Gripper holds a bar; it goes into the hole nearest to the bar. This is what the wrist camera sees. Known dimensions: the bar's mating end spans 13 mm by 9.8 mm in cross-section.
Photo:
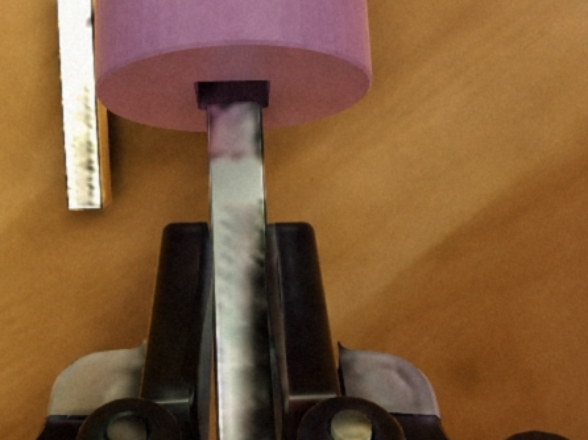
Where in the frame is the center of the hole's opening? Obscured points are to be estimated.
(232, 95)
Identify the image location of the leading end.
(235, 113)
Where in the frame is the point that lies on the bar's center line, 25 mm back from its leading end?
(237, 253)
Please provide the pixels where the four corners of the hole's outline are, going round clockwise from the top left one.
(193, 81), (270, 78), (268, 107), (198, 110)
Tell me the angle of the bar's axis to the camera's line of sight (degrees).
71 deg
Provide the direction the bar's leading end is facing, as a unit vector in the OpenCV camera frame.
[0.00, -0.97, 0.26]
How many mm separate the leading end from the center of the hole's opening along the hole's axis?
1 mm
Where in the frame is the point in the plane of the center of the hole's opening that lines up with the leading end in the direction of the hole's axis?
(234, 105)
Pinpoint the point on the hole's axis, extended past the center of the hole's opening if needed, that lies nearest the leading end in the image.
(232, 103)
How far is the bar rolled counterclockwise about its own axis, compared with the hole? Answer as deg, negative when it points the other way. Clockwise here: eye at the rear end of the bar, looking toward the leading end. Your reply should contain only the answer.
1
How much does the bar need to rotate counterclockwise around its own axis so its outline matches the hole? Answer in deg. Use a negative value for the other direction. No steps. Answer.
-1
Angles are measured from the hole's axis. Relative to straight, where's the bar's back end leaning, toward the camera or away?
It's leaning toward the camera.
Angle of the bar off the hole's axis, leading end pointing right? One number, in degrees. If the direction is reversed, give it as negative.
1
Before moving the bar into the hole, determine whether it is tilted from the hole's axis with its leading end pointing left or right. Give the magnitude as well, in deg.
right, 1 deg
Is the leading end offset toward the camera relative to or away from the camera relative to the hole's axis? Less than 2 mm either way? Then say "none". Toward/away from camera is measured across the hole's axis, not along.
away
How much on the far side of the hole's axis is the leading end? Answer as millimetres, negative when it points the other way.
6
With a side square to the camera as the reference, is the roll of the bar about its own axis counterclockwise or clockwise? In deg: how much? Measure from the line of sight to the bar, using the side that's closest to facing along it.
counterclockwise, 1 deg
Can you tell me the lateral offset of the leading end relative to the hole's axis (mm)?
6 mm
